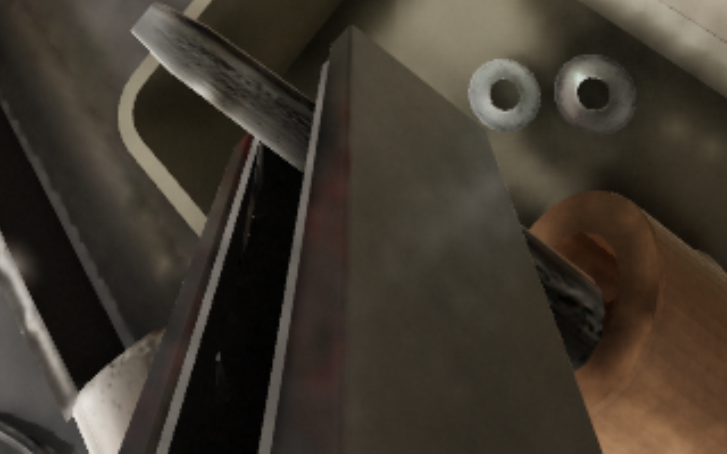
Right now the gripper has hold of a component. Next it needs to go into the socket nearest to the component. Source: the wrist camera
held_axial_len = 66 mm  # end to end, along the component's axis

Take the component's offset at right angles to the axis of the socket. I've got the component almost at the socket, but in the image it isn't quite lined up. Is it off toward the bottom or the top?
bottom
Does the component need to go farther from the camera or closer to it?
Farther from the camera, by 4.8 mm.
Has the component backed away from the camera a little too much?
No
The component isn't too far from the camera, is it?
No, it isn't.
